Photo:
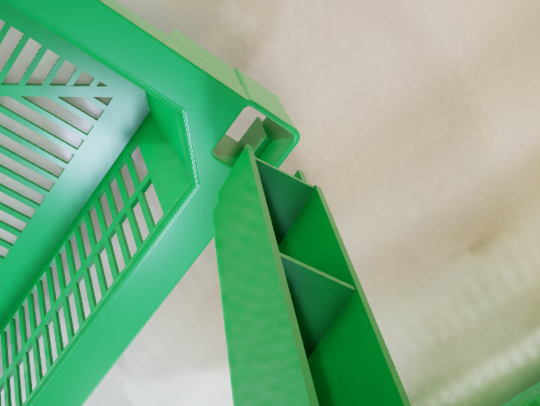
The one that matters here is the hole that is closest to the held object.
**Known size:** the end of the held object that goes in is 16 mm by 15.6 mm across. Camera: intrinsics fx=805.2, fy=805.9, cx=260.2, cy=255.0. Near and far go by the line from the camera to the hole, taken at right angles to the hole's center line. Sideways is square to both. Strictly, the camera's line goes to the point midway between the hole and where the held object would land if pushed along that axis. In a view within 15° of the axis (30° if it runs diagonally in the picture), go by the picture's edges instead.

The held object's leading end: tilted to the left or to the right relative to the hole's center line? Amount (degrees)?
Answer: Right, 3°
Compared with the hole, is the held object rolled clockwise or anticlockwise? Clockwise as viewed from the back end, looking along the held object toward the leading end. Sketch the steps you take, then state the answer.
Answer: Across its leading end, its midline runs from (230, 170) to (286, 197)
Matched to the hole, that would run from (232, 167) to (284, 201)
So it's rolled about 7° anticlockwise
Final answer: Anticlockwise
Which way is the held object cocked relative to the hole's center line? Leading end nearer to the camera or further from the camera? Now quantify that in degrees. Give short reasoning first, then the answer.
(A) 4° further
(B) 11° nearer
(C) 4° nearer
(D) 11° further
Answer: If it were straight, the held object would be seen about 28° from end-on
It's seen about 24° from end-on
Its back end leans 28 - 24 = 4° nearer to the camera, so its leading end points further from the camera
Final answer: A
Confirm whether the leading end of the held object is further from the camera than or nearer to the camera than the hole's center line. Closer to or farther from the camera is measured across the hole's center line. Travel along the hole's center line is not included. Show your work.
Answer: Leading end at (259, 184), hole at (253, 145)
Gap along the axis ≈ 16.8 mm
Pushed straight in, it lands at (247, 156)
Its miss has a component of 7.5 px further from the camera
Scale that way ≈ 3.54 px/mm
Offset = 7.5 / 3.54 = 2.1 mm
Final answer: Further
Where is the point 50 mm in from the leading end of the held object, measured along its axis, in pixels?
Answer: (285, 290)
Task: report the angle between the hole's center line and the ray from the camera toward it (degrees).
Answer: 25°
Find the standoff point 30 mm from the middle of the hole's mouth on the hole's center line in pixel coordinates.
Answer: (275, 197)
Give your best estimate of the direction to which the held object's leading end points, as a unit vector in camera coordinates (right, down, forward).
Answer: [-0.10, -0.47, 0.87]
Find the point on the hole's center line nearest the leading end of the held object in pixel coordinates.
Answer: (265, 173)
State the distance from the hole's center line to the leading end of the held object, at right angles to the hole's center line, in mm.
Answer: 3.2 mm
